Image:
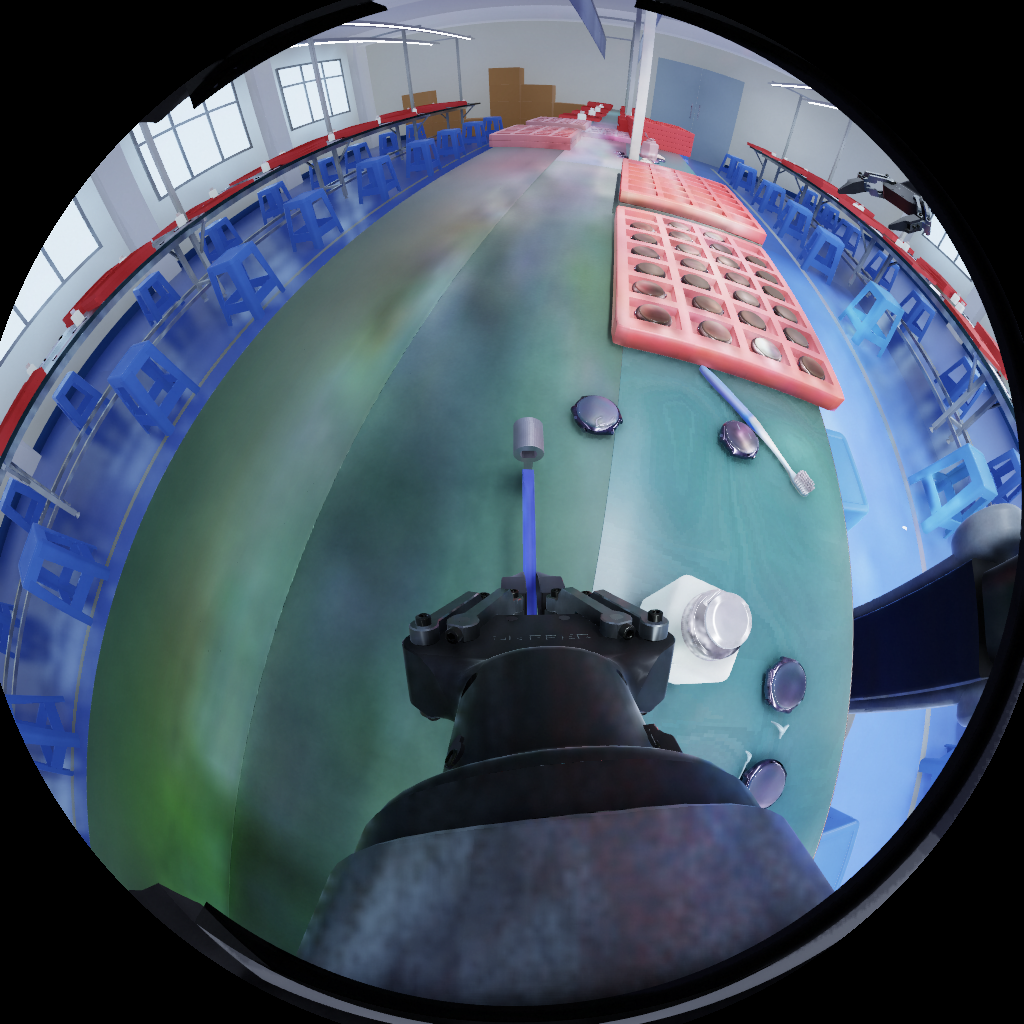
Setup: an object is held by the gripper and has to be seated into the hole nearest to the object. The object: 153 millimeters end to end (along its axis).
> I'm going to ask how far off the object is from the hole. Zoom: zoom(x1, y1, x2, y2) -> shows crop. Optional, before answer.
zoom(480, 420, 580, 520)
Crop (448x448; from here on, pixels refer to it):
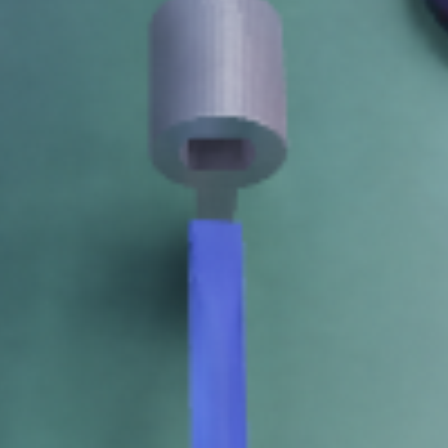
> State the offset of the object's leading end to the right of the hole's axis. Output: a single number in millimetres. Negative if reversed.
-0.6
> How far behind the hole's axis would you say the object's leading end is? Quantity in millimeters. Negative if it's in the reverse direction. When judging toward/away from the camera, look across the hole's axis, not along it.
-0.4
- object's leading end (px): [215, 222]
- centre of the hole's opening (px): [218, 154]
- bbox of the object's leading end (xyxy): [188, 219, 242, 225]
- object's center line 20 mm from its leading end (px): [217, 335]
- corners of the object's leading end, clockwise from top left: [189, 219], [242, 221], [241, 225], [188, 223]
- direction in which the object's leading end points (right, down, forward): [0.00, -0.91, 0.42]
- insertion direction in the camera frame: [0.01, -0.91, 0.42]
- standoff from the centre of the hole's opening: 13.1 mm
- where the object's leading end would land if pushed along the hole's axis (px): [214, 152]
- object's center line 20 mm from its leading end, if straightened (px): [217, 335]
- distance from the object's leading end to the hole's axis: 0.8 mm
